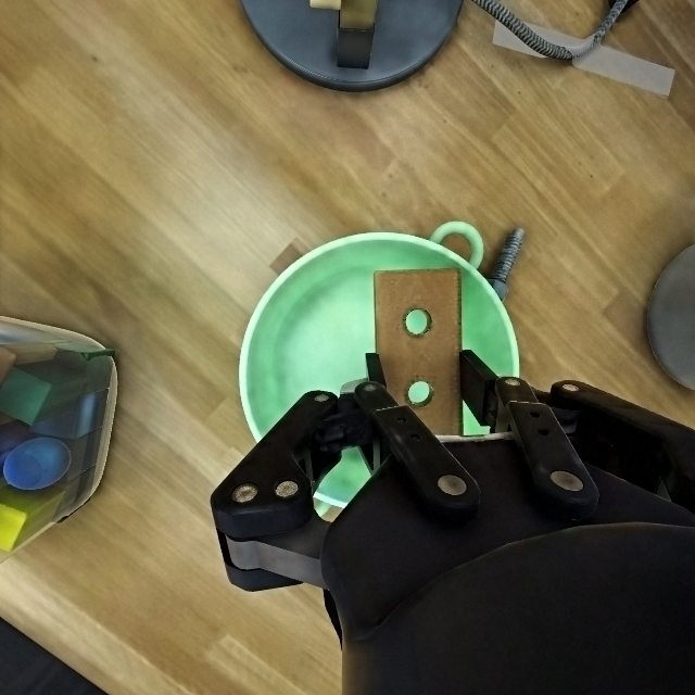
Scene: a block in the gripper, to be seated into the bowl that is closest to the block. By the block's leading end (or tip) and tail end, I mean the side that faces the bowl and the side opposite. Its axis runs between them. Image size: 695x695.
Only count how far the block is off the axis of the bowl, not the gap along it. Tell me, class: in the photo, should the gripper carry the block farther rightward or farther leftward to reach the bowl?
It should carry it farther leftward.
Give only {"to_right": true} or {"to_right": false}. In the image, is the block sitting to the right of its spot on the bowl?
{"to_right": true}
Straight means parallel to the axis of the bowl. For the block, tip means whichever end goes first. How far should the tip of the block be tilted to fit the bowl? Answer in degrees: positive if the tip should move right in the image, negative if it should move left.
-4°
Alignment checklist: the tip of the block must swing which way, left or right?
left
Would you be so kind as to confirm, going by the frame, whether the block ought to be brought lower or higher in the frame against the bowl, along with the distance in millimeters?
Lower, 11.7 mm
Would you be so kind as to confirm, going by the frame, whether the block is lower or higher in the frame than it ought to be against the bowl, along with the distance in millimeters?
Higher, 11.7 mm
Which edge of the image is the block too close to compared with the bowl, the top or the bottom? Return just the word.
top
